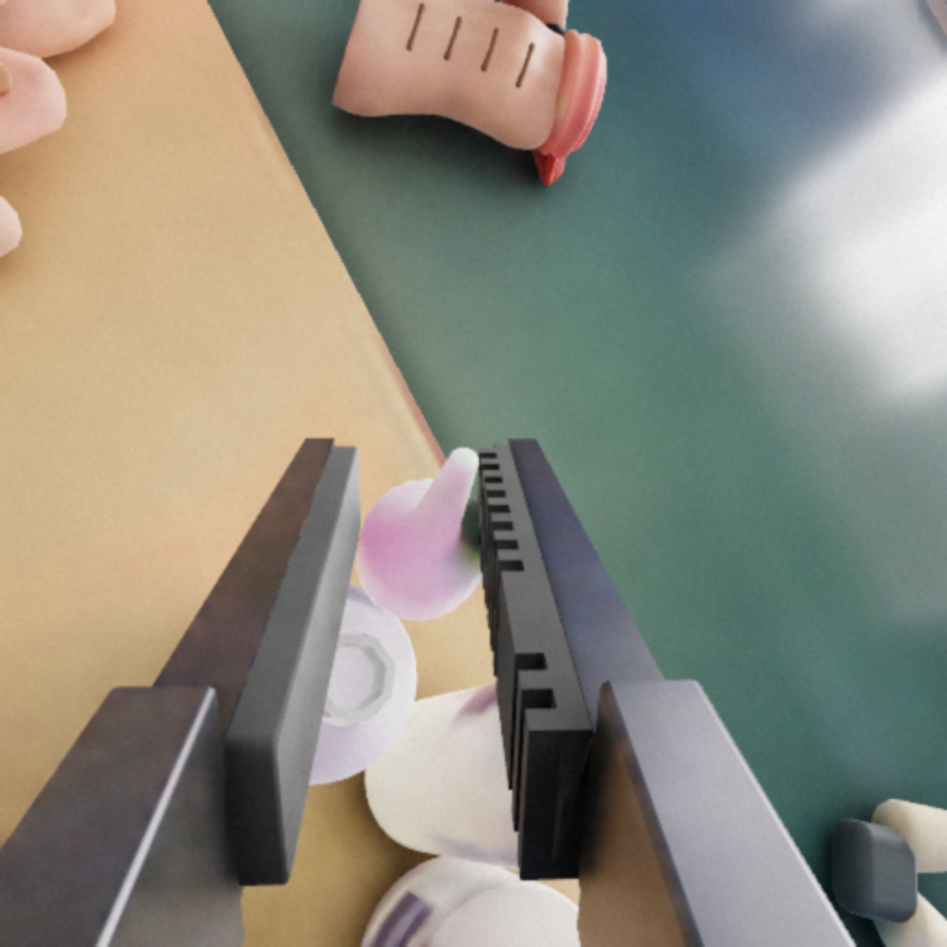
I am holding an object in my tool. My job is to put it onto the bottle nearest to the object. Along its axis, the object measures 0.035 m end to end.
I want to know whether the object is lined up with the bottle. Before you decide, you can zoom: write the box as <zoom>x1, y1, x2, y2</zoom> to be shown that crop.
<zoom>290, 400, 740, 850</zoom>
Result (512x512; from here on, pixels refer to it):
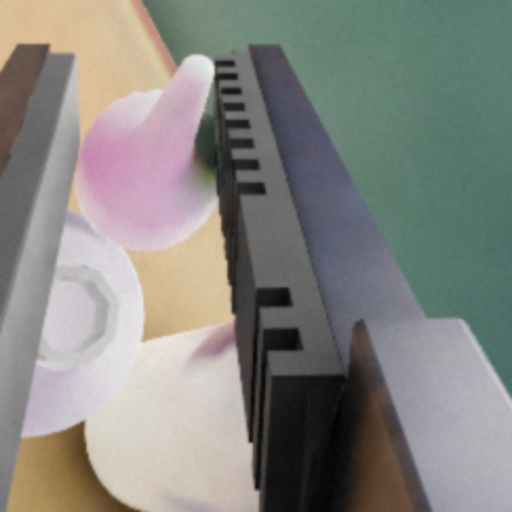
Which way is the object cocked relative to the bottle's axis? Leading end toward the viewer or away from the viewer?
Away
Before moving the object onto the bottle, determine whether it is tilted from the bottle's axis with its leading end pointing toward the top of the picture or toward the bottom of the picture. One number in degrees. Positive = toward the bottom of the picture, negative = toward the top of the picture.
10
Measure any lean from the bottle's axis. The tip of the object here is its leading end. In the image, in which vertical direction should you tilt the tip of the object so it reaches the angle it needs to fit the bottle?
Up
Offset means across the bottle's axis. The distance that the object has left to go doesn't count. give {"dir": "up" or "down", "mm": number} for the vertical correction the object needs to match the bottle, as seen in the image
{"dir": "down", "mm": 12.4}
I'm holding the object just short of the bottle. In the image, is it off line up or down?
up
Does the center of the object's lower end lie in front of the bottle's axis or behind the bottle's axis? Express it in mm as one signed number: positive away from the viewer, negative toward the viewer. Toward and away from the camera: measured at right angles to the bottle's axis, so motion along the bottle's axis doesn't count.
8.8
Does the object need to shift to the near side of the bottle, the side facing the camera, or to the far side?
near
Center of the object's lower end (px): (143, 182)
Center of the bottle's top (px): (72, 314)
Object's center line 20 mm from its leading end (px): (167, 126)
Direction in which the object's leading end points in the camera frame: [-0.18, 0.38, 0.91]
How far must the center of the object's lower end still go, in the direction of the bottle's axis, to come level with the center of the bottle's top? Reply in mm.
Can't tell exactly from nearly end-on: about 13 to 25 mm. A look from the side would help.
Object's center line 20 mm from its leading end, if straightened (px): (207, 149)
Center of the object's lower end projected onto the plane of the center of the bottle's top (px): (107, 201)
